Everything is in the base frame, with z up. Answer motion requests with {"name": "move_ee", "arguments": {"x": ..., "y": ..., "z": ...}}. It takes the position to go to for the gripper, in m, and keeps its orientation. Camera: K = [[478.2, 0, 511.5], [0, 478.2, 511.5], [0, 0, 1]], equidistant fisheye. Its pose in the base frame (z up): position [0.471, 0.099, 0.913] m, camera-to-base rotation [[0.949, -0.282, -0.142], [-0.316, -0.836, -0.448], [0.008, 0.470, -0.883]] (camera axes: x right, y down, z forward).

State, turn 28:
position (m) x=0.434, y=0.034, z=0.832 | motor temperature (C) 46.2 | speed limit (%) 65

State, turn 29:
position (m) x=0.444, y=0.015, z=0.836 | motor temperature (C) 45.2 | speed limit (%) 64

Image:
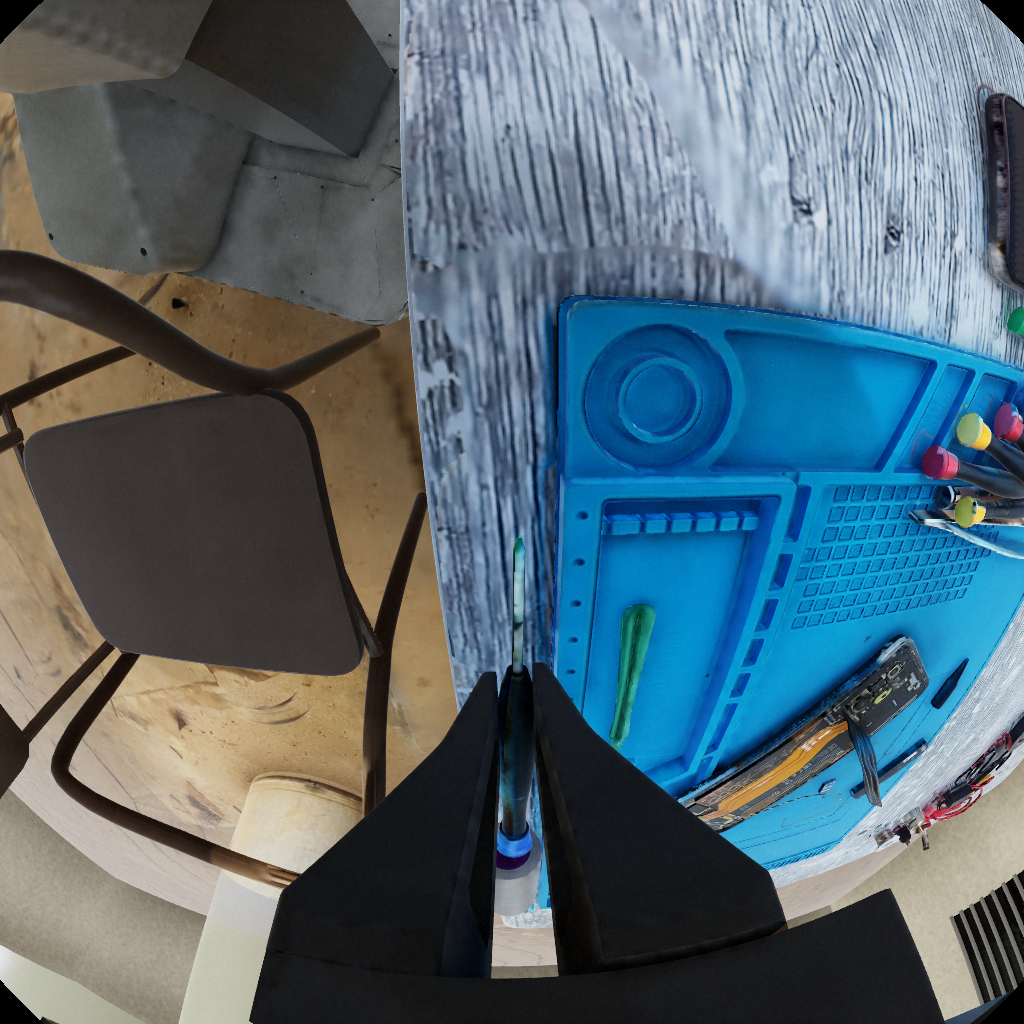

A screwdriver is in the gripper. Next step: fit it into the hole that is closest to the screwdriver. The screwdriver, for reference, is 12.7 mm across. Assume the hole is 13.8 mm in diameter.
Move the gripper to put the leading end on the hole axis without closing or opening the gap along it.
{"name": "move_ee", "arguments": {"x": 0.442, "y": 0.016, "z": 0.836}}
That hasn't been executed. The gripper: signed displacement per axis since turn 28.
x=0.010, y=-0.019, z=0.004
